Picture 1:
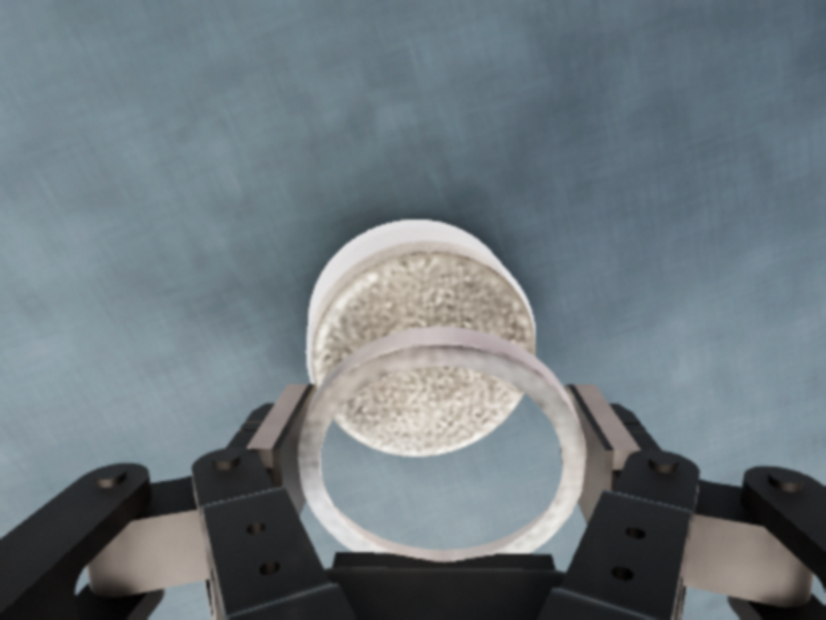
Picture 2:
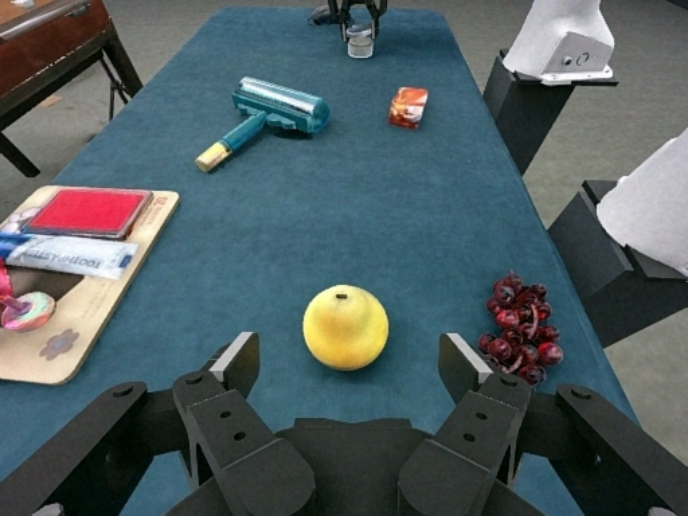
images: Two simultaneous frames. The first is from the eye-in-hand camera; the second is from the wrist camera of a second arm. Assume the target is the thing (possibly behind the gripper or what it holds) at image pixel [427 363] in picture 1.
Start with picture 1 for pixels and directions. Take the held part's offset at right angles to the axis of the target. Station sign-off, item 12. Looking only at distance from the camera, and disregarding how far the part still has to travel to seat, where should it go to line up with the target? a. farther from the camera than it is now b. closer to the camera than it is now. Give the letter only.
b
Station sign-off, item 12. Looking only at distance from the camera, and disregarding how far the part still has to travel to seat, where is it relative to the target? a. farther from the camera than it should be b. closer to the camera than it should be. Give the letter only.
a
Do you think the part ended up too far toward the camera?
No
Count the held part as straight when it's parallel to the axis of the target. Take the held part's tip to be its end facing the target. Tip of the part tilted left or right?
Right
